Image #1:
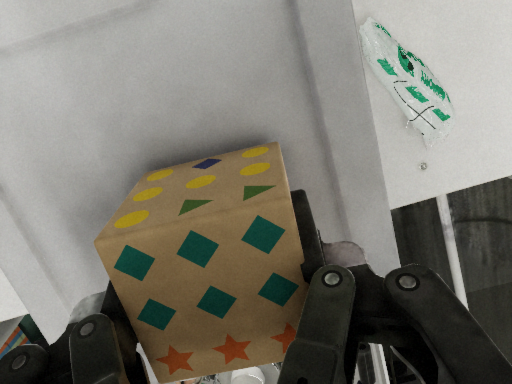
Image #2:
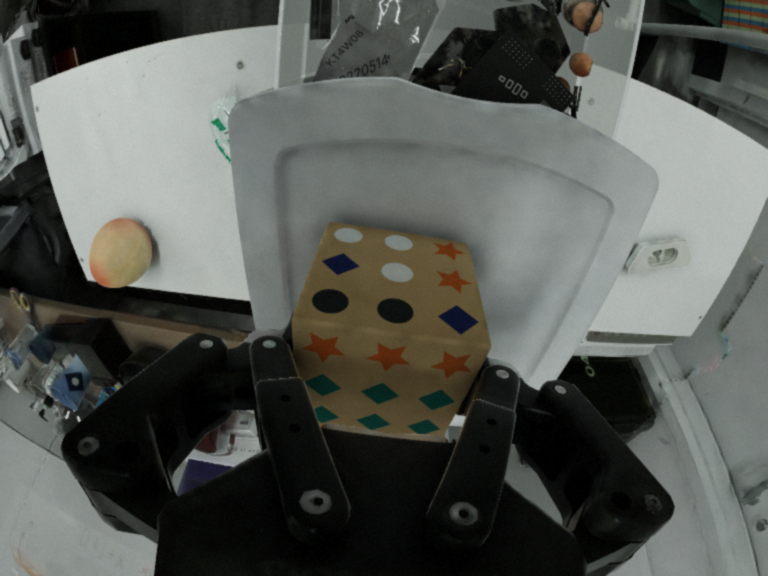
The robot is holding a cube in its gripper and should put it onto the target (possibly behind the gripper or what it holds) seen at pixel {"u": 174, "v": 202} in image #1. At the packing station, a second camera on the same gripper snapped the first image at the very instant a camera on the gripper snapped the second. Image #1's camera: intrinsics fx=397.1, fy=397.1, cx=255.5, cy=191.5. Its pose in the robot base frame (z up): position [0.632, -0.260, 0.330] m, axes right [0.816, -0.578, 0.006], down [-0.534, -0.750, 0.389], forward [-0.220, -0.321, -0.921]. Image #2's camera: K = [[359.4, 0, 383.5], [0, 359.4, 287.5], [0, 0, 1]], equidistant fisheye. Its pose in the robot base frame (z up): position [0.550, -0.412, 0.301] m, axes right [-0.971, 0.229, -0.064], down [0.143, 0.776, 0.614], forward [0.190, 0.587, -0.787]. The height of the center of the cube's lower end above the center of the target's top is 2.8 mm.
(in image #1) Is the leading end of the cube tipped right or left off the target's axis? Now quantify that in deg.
0°
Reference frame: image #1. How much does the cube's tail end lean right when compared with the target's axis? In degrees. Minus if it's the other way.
0
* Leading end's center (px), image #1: [228, 217]
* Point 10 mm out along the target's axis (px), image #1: [170, 212]
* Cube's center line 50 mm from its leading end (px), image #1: [218, 286]
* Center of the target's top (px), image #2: [430, 307]
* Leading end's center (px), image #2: [388, 286]
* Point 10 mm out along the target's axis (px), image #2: [430, 322]
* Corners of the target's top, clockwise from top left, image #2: [277, 128], [621, 184], [510, 406], [296, 386]
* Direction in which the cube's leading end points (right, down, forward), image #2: [0.06, -0.62, 0.78]
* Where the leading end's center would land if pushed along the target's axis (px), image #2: [389, 282]
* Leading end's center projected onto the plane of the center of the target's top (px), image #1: [228, 214]
